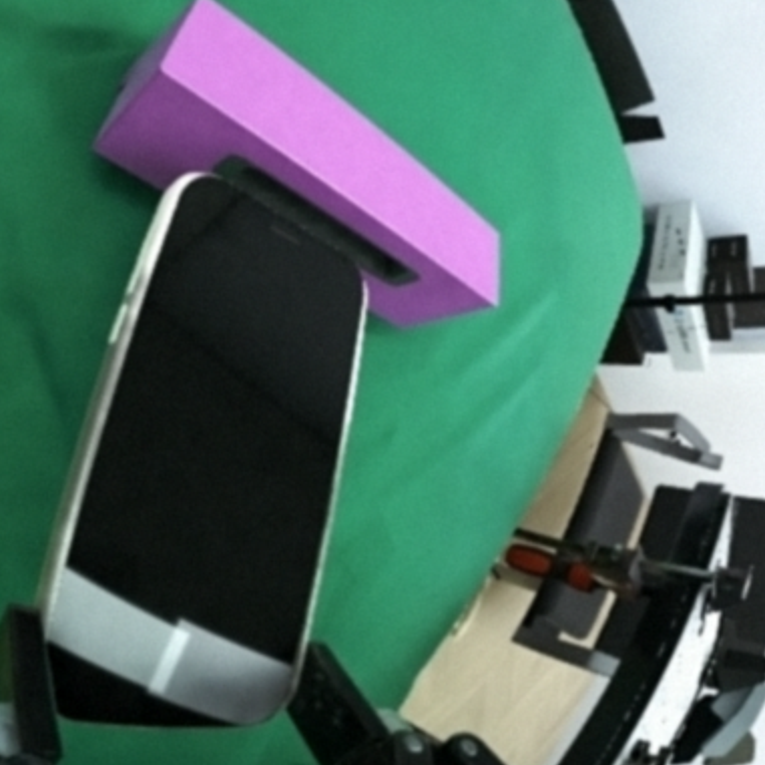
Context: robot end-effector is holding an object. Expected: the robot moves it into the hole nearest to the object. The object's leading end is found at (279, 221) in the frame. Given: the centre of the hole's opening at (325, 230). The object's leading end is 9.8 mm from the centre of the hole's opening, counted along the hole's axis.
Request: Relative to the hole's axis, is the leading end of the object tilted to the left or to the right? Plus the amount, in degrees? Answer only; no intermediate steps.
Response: 0°

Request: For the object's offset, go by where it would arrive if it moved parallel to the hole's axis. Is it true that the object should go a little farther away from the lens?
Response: Yes

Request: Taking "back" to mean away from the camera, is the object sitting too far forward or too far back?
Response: too far forward
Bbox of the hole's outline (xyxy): [231, 168, 405, 278]
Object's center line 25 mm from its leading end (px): (261, 292)
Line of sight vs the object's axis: 58°
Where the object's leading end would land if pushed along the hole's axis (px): (286, 195)
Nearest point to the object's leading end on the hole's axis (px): (321, 254)
